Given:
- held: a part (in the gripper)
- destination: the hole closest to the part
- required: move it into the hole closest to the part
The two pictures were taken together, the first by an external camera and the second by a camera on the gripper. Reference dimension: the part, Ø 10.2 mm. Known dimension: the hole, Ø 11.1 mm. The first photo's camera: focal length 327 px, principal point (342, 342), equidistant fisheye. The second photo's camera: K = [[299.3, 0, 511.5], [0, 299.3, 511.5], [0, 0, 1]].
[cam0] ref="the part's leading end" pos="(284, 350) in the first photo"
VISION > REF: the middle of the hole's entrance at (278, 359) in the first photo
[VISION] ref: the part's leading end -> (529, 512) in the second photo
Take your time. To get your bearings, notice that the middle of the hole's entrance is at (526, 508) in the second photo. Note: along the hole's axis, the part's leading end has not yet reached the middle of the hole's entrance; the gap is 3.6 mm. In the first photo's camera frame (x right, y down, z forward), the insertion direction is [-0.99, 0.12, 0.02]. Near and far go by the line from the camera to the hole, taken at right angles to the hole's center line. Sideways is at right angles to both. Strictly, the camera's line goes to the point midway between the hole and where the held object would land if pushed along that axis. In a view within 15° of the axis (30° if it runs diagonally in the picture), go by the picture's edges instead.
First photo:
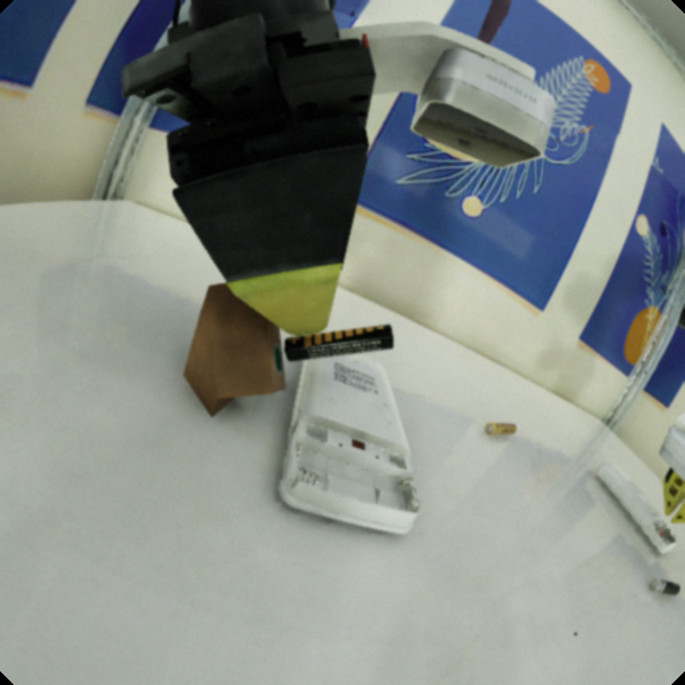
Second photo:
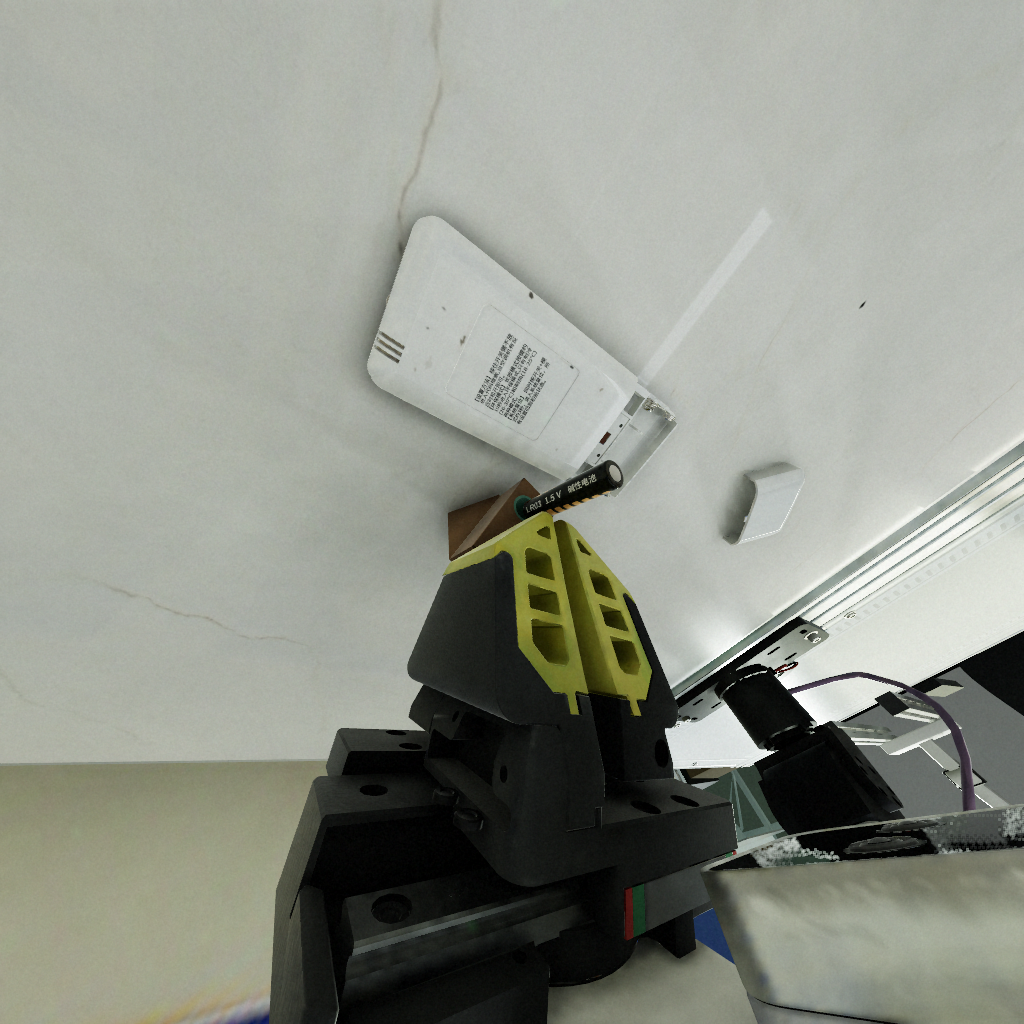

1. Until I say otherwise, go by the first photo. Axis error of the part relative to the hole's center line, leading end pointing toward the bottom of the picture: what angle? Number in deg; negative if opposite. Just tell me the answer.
1
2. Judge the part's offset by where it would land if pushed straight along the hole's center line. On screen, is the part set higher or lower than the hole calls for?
higher
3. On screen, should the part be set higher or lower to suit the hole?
lower
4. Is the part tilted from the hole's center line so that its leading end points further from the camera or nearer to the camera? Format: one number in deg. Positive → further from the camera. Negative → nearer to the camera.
4
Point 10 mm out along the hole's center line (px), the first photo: (301, 356)
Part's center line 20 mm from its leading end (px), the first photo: (332, 344)
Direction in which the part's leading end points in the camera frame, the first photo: [-0.99, 0.13, 0.09]
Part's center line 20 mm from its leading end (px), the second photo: (562, 497)
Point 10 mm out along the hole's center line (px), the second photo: (539, 500)
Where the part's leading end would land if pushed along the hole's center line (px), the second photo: (525, 515)
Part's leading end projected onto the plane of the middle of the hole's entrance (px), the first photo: (276, 351)
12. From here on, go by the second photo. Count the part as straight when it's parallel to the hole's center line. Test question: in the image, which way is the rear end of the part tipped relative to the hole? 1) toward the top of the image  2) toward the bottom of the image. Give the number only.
2
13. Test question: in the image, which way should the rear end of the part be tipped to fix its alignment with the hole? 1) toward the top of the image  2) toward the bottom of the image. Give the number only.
1
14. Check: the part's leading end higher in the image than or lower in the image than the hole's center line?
Lower
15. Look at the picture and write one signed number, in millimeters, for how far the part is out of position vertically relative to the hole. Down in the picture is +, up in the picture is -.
+2.4 mm
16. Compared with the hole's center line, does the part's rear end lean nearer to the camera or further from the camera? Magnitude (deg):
1° further
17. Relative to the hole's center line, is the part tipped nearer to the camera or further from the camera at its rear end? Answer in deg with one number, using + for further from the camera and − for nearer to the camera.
1
